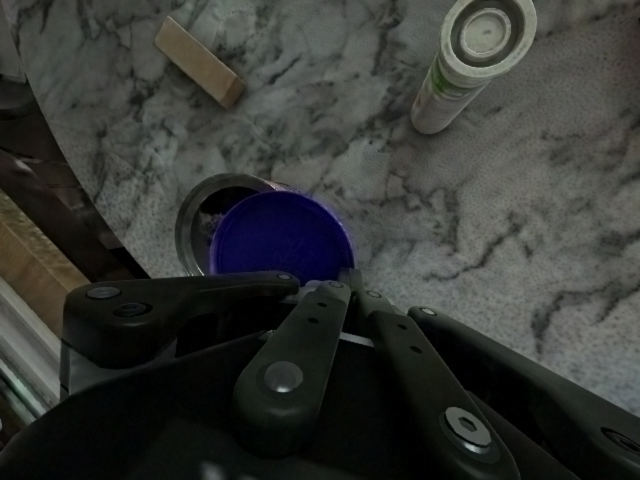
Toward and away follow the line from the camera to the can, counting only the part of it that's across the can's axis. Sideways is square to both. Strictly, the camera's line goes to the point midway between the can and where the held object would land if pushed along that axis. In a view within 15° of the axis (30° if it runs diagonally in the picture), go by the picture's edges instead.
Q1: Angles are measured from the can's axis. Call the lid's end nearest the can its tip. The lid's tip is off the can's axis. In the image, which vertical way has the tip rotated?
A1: Down

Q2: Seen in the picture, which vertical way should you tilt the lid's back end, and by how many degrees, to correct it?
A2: Down, 2°

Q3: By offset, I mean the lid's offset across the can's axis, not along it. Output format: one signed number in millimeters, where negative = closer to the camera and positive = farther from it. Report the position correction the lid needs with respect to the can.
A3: 23.8

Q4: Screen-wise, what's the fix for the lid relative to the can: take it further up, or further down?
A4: Take it further up on the screen.

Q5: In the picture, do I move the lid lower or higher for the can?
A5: Move it higher in the picture.

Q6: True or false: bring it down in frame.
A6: False
